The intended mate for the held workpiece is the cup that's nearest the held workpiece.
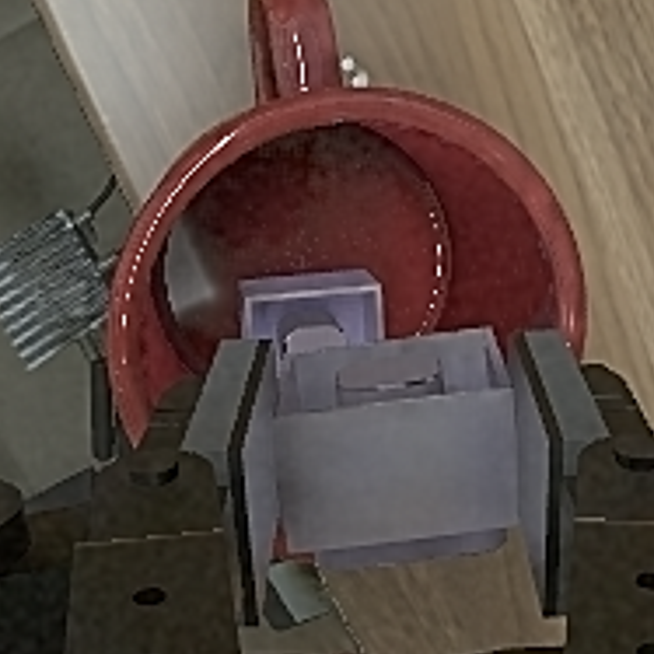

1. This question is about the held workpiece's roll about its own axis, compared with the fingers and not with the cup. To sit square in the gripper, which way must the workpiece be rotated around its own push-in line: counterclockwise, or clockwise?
It must be rotated clockwise, by 6 degrees.
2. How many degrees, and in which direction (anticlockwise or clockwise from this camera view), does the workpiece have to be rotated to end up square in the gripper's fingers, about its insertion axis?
6°, clockwise
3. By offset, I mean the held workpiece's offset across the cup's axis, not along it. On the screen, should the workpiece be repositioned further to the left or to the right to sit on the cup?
It should be repositioned further to the right.
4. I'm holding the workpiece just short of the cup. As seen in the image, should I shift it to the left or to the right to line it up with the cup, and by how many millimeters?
To the right, 1.0 mm
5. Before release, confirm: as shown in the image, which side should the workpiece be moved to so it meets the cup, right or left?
Right
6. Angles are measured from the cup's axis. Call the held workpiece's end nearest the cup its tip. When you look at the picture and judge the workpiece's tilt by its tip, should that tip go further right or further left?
The tip should go further left.
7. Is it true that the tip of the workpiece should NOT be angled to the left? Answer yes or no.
no
